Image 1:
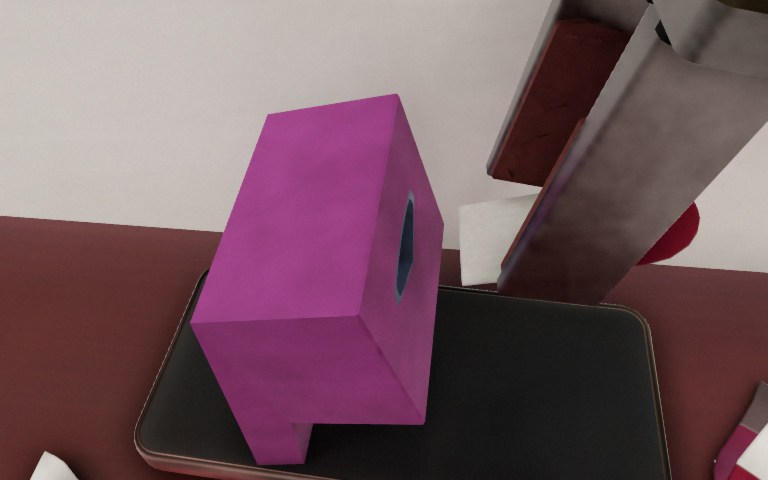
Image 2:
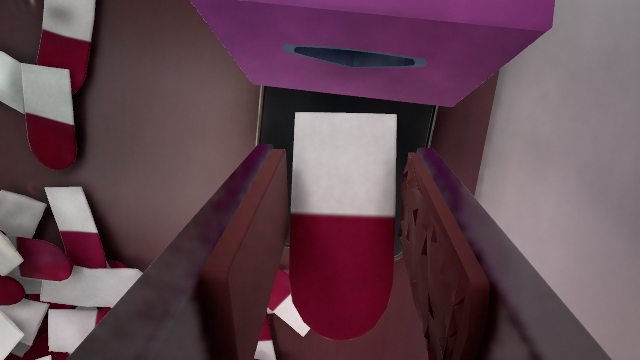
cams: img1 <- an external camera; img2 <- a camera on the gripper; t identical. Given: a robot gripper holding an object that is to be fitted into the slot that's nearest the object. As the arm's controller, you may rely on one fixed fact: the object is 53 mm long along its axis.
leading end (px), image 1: (460, 246)
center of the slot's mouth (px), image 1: (407, 248)
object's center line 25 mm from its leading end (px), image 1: (567, 231)
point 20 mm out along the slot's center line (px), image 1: (487, 242)
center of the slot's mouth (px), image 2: (353, 59)
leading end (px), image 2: (345, 114)
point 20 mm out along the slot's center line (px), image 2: (342, 141)
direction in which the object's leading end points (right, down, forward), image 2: [0.03, -1.00, 0.02]
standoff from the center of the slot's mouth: 13.4 mm
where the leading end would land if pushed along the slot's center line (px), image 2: (352, 59)
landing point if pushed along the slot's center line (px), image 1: (407, 250)
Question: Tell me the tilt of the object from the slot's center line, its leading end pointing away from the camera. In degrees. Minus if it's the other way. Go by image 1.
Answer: -5
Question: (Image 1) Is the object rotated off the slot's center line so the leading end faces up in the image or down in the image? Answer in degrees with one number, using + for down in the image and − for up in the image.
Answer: 3
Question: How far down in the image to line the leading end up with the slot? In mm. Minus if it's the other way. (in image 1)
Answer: -0.4
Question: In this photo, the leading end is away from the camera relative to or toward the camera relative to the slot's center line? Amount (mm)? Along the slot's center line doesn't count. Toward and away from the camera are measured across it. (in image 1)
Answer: 0.1 mm away
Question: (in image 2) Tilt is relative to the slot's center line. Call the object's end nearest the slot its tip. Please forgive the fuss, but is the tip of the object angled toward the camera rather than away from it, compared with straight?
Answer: Yes
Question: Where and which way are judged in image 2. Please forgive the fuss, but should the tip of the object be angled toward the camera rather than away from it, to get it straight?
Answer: No
